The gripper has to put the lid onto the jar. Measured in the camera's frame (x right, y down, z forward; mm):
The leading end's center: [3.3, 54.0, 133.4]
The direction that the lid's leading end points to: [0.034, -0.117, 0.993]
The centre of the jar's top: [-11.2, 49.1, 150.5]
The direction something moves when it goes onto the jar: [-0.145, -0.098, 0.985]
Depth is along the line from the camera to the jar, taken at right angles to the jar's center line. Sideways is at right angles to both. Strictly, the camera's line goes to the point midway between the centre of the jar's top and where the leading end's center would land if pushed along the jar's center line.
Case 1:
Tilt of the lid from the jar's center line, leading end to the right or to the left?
Right

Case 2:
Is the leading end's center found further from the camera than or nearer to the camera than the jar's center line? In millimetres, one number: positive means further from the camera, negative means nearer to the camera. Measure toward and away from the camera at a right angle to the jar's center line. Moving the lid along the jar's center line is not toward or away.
6

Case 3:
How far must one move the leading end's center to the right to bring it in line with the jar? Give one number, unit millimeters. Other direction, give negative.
-11
